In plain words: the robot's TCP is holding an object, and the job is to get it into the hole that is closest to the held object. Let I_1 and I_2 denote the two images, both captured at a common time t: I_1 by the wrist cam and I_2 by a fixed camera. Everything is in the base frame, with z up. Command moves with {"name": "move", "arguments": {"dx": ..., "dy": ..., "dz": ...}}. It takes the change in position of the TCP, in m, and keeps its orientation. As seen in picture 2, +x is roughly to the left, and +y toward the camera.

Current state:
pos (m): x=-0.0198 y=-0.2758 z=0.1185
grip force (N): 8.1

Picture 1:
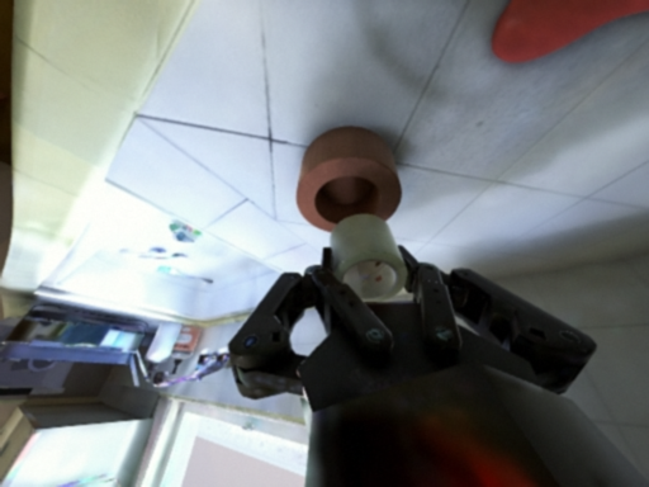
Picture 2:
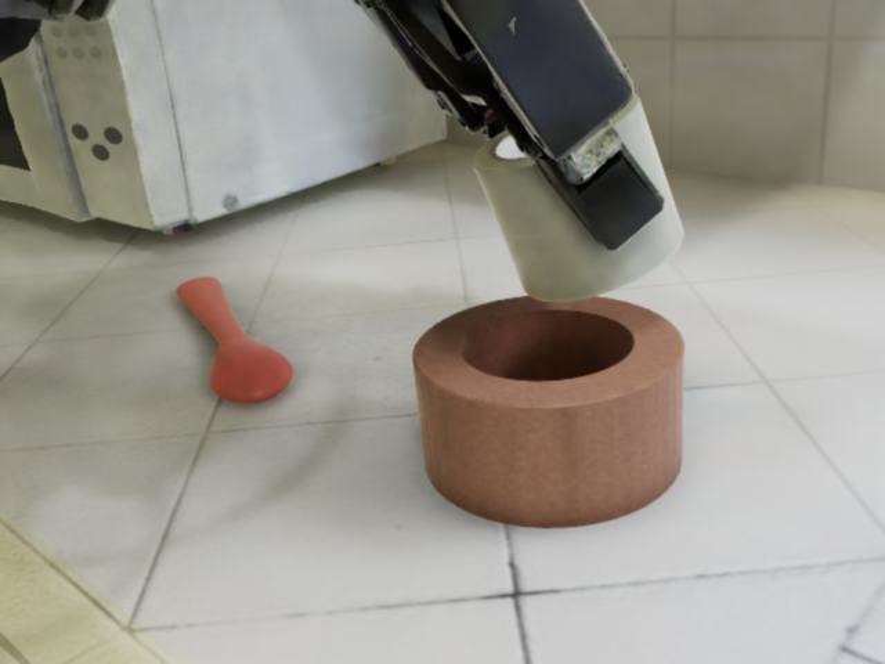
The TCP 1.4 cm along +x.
{"name": "move", "arguments": {"dx": 0.0140, "dy": 0.0000, "dz": 0.0000}}

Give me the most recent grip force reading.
8.1 N

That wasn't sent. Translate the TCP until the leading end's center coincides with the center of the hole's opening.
{"name": "move", "arguments": {"dx": 0.0205, "dy": 0.0196, "dz": -0.0213}}
